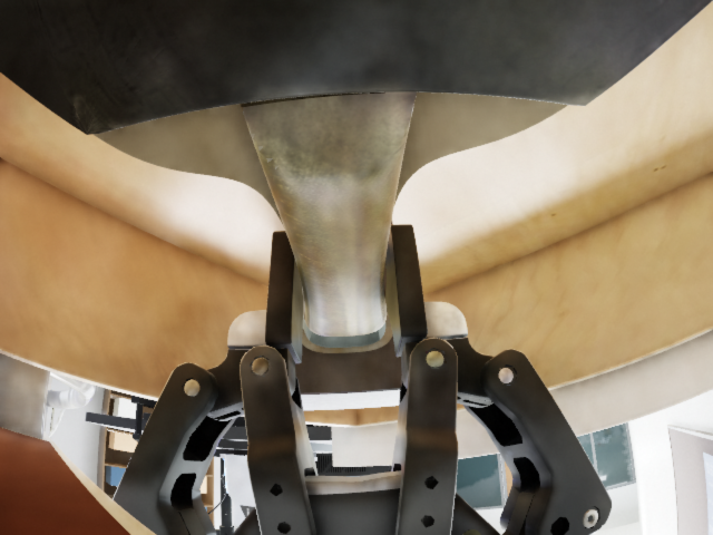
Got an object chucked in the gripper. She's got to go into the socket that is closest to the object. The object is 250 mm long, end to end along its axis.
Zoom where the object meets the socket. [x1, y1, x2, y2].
[150, 50, 520, 420]
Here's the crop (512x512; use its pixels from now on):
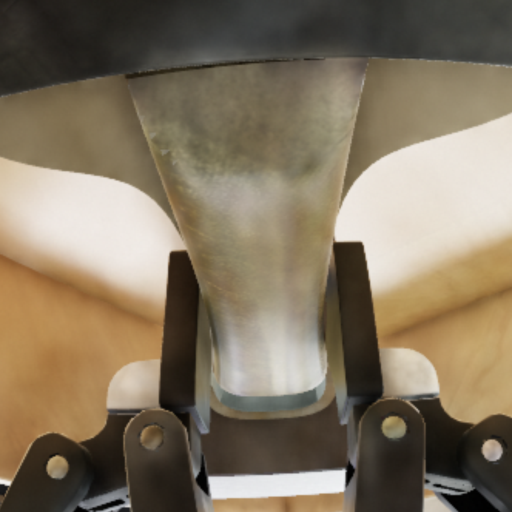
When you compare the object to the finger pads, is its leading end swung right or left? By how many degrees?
0°
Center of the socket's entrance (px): (268, 373)
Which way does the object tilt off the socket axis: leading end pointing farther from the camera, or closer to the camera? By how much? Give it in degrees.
1° farther
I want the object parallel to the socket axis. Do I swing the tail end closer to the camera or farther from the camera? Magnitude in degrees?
1° farther
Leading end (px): (268, 362)
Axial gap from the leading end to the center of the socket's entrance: 8 mm
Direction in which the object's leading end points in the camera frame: [-0.01, 0.50, 0.87]
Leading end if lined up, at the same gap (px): (267, 363)
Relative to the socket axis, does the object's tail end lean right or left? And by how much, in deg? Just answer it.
1° left
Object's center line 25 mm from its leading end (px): (266, 323)
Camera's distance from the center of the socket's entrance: 15.0 cm
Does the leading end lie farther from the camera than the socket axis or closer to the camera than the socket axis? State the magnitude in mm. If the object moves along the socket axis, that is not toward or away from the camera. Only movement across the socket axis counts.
0 mm
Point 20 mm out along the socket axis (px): (267, 345)
